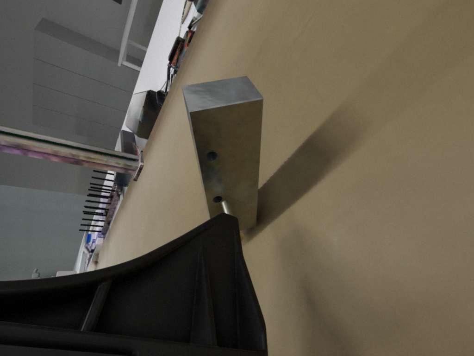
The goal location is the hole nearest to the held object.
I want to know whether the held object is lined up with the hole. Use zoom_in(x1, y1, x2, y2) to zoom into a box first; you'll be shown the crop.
zoom_in(170, 160, 270, 260)
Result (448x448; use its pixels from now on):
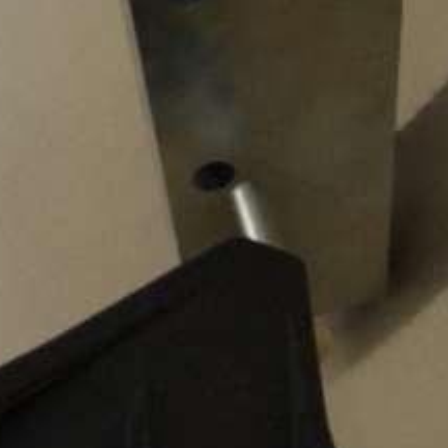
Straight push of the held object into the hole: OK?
Not yet. Swing the held object's rear end 10° toward the viewer, pivoting on its leading end. Shift the held object 4.0 mm to the left and 0.6 mm away from the viewer. Then guide it straight in.
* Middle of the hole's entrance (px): (213, 176)
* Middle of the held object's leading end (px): (244, 188)
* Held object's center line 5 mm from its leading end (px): (254, 216)
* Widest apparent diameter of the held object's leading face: 35 px
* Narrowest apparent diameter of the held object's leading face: 16 px
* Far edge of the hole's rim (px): (218, 189)
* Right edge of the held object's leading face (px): (261, 182)
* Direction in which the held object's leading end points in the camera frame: [-0.32, -0.79, 0.52]
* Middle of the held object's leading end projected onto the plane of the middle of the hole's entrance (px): (237, 166)
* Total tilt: 10°
